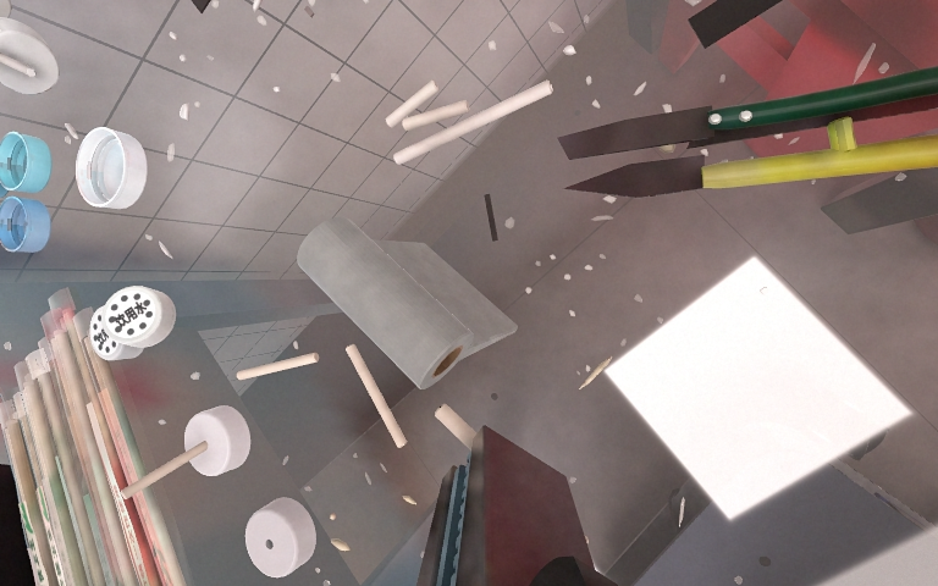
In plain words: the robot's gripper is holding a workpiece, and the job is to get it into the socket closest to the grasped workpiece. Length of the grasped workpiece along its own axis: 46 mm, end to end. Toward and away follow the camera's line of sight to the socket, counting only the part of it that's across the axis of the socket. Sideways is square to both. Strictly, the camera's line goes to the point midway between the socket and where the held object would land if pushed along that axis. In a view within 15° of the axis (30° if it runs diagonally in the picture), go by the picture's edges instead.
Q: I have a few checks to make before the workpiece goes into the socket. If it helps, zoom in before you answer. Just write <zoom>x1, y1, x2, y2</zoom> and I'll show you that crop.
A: <zoom>360, 320, 510, 470</zoom>
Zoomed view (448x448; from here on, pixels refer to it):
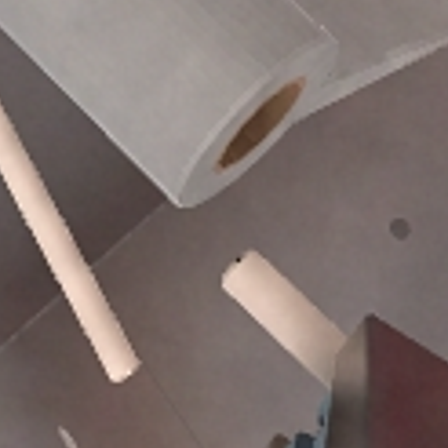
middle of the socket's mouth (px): [260, 125]
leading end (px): [235, 264]
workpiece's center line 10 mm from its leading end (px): [320, 346]
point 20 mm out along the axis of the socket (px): [430, 288]
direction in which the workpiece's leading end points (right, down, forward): [-0.73, -0.61, 0.30]
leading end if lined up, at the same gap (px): [314, 176]
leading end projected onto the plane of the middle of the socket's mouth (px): [183, 211]
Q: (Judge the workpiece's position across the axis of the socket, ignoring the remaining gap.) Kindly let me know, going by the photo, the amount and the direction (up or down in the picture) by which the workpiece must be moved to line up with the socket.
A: Up, 10 mm
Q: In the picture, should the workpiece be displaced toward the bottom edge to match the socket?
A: No
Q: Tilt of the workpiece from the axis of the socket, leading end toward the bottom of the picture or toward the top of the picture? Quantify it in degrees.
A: 2° down
